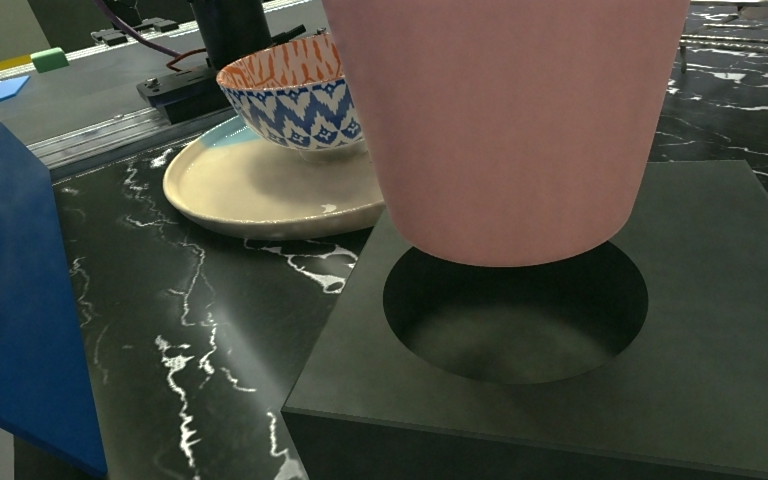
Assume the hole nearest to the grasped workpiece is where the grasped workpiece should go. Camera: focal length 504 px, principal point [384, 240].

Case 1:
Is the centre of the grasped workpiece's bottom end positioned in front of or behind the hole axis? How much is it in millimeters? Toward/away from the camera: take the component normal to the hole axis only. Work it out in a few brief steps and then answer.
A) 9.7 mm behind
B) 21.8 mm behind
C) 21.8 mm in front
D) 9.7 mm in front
Lower end at [504, 199], hole at [507, 283]
Gap along the axis ≈ 20.3 mm
Pushed straight in, it lands at [506, 261]
Its miss has a component of 22.0 px away from the viewer
Scale that way ≈ 2.26 px/mm
Offset = 22.0 / 2.26 = 9.7 mm
So: A
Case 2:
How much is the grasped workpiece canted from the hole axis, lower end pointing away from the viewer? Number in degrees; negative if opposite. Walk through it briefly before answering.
If it were straight, the grasped workpiece would be seen about 60° from end-on
It's seen about 60° from end-on
Its back end leans 60 - 60 = 0°
So: 0
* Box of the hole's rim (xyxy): [382, 216, 647, 383]
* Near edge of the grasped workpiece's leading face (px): [507, 269]
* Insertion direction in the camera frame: [0.16, 0.82, 0.55]
